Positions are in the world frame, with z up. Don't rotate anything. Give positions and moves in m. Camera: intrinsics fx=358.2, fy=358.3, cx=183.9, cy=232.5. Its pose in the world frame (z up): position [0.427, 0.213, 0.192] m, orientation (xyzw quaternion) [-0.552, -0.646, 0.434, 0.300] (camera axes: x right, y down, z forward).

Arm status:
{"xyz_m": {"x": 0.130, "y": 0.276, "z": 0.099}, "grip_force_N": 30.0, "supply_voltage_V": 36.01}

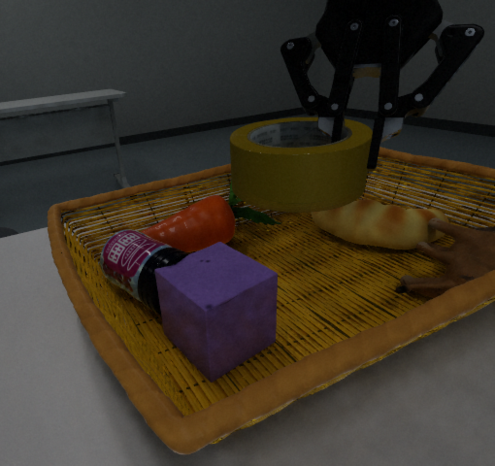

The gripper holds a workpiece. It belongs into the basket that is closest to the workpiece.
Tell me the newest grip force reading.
30.0 N
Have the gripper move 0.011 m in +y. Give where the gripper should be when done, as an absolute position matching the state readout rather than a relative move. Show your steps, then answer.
Now at {"x": 0.130, "y": 0.276, "z": 0.099}
Move by {"x": 0.000, "y": 0.011, "z": 0.000}
x: 0.130 + 0.000 = 0.130
y: 0.276 + 0.011 = 0.287
z: 0.099 + 0.000 = 0.099
Final answer: {"x": 0.130, "y": 0.287, "z": 0.099}
